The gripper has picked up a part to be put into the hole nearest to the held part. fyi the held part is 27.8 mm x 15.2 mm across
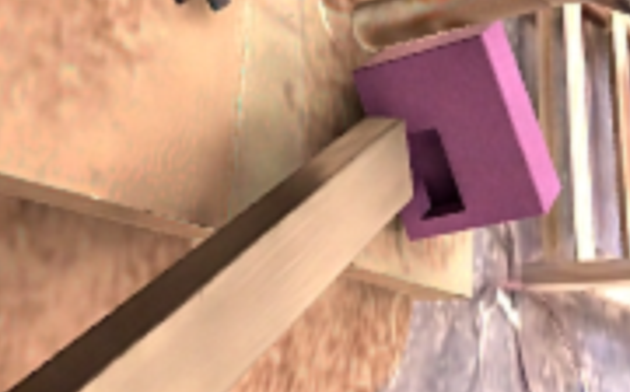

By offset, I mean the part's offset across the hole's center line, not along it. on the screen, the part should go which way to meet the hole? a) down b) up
a
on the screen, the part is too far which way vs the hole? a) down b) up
b
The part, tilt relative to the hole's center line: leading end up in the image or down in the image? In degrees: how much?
0 degrees
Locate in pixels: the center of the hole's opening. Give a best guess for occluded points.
[428, 174]
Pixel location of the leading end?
[389, 156]
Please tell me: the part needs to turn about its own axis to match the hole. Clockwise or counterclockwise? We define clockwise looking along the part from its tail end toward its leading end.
counterclockwise
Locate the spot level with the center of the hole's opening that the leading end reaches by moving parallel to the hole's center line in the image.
[398, 147]
